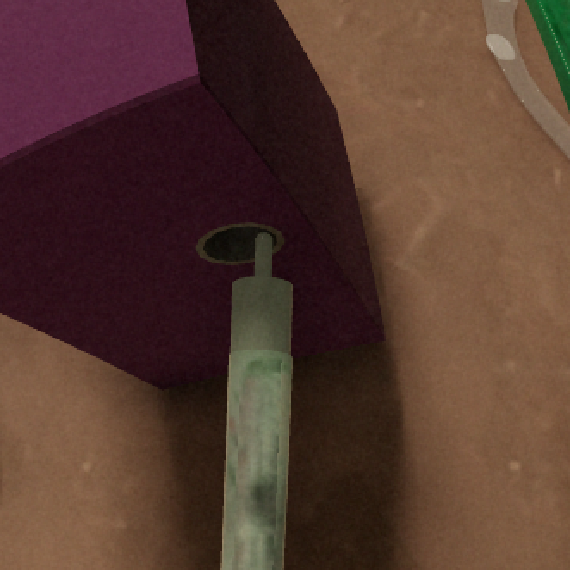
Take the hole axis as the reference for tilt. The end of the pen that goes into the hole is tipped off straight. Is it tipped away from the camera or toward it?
toward
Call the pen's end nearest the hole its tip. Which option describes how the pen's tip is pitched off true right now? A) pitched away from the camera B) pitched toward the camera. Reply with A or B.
B
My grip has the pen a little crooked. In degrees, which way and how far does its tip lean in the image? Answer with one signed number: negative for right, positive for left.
-10°
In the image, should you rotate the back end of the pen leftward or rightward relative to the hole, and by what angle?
Rightward, 10°
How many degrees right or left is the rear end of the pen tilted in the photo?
10° left.
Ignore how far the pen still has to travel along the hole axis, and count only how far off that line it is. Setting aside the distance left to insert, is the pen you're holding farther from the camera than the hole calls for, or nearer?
Nearer
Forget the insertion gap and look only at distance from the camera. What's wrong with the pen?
Too close to the camera.
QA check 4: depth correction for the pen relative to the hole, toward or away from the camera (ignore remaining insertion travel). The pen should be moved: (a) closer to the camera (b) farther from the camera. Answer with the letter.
b
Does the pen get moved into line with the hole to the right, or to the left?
left
